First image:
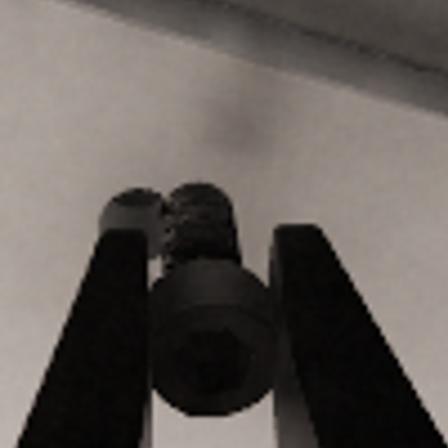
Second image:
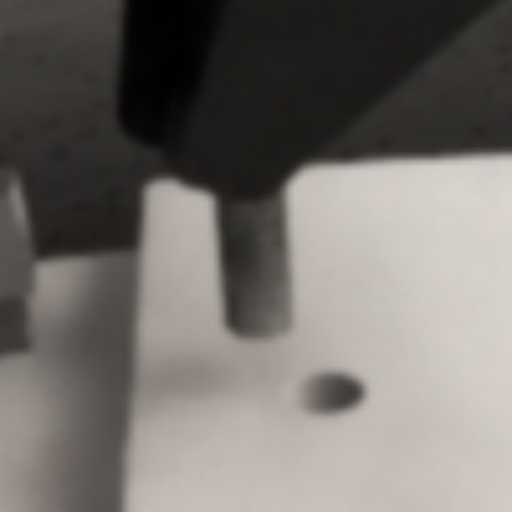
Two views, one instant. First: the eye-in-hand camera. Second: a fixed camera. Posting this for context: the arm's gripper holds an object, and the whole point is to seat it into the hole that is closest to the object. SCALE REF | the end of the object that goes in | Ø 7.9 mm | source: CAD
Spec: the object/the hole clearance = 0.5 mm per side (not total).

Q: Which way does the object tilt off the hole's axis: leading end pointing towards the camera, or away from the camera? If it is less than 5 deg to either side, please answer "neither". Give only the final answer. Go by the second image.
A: neither
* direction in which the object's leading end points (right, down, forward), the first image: [-0.02, -0.42, 0.91]
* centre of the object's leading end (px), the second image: (259, 324)
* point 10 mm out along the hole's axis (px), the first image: (141, 268)
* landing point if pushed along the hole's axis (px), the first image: (191, 183)
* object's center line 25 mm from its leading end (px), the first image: (211, 342)
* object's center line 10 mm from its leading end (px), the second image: (253, 245)
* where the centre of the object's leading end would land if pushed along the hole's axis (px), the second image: (264, 379)

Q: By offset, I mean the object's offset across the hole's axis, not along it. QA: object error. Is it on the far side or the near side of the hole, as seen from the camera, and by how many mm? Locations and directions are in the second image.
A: Far side, 4 mm

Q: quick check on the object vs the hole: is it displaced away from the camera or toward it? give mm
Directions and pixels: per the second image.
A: away from the camera, 4 mm
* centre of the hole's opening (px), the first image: (139, 226)
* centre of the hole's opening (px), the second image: (325, 391)
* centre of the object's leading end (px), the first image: (195, 212)
